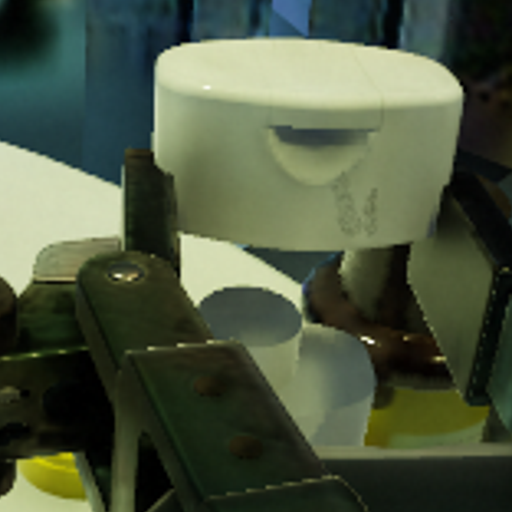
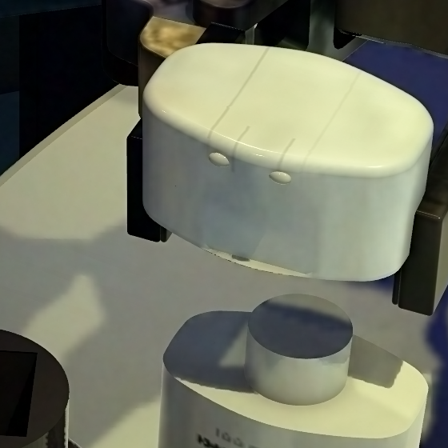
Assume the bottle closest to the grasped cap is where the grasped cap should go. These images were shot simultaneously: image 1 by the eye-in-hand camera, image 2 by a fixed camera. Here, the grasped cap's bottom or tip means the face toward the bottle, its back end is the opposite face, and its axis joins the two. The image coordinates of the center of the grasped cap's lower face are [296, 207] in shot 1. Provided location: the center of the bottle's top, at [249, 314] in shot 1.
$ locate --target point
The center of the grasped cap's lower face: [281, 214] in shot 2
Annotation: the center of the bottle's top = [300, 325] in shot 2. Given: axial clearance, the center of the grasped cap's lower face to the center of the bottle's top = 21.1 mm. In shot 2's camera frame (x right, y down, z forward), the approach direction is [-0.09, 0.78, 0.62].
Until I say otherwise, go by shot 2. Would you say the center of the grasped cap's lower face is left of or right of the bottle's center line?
left

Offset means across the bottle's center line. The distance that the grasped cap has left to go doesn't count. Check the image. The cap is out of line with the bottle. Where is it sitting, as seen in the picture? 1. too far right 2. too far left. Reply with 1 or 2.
2

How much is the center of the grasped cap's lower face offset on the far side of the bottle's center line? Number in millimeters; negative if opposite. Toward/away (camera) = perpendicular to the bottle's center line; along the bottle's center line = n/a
2.6

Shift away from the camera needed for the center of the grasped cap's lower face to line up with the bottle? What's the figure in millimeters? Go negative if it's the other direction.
-2.6

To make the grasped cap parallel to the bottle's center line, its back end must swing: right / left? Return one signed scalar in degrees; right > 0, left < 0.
1

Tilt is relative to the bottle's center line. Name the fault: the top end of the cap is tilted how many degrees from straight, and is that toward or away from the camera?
3 degrees toward the camera
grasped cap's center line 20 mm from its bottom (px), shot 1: [309, 86]
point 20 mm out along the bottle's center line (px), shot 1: [260, 210]
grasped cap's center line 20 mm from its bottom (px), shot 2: [287, 117]
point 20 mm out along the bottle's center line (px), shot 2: [310, 231]
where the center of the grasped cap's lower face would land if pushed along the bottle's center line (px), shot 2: [271, 313]
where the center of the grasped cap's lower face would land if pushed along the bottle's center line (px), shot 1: [283, 318]

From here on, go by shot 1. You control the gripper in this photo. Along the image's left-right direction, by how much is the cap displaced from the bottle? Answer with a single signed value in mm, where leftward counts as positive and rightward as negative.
-5.7 mm

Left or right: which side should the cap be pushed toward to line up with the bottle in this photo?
left

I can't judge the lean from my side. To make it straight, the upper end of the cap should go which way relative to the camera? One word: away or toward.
toward

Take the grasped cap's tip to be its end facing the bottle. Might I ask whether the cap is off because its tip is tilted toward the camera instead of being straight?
Yes
